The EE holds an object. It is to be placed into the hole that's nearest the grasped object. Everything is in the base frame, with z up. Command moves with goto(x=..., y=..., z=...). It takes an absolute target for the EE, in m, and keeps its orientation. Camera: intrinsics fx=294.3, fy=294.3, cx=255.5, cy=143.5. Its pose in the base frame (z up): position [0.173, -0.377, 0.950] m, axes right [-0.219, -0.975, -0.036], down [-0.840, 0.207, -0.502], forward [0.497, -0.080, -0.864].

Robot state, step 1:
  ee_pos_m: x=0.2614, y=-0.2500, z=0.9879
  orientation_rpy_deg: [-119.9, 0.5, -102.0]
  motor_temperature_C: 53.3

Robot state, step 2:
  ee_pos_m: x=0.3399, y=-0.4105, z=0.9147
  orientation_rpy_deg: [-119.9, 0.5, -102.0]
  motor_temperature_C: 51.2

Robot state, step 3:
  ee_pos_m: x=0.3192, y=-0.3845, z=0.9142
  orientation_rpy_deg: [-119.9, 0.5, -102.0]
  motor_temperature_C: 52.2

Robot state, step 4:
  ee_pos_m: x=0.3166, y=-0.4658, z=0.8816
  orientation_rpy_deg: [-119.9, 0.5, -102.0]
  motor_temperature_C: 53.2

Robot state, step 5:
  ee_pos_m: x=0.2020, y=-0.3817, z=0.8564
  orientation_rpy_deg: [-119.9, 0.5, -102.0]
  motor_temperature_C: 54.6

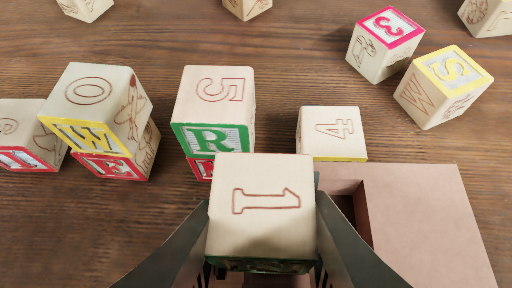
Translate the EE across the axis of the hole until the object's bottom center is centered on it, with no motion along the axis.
goto(x=0.2000, y=-0.4041, z=0.8564)
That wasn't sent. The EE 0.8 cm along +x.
goto(x=0.2100, y=-0.3817, z=0.8564)
